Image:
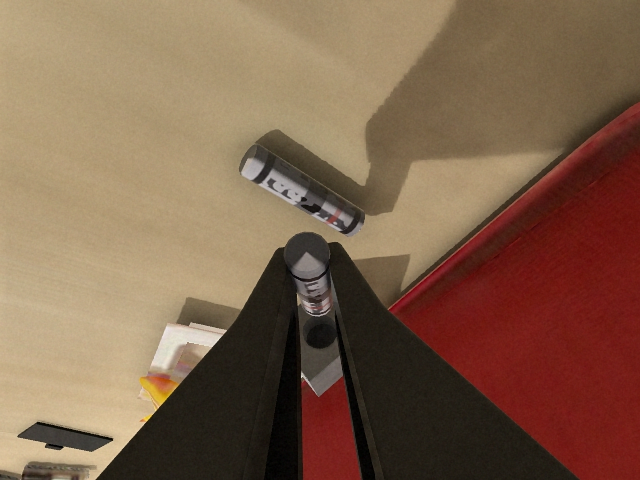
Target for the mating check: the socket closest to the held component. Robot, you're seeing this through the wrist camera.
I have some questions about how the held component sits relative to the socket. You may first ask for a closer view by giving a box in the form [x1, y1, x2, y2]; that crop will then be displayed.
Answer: [240, 230, 380, 370]
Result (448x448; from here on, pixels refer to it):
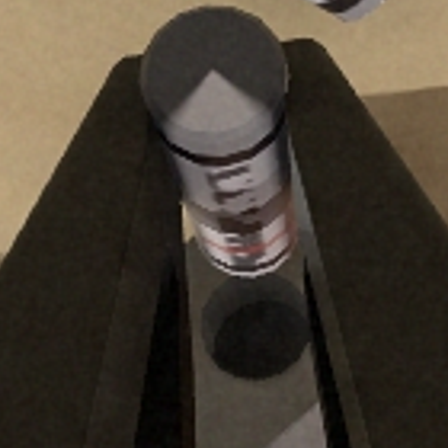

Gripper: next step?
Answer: Tilt the held component's tail end 7° farther from the camera, pivoting on its leading end. Move the held component 2.3 mm left and 2.4 mm closer to the camera. Then push it straight in.

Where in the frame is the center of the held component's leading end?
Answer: (248, 228)

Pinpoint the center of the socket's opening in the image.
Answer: (255, 324)

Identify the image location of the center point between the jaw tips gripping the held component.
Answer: (225, 104)

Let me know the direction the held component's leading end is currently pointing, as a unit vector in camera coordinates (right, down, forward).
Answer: [0.05, 0.38, 0.92]

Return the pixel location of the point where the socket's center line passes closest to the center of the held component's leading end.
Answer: (233, 256)

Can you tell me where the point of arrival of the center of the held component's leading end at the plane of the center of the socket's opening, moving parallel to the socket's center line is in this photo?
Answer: (268, 298)

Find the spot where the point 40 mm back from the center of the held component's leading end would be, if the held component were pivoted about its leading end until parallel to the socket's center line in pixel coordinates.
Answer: (192, 32)
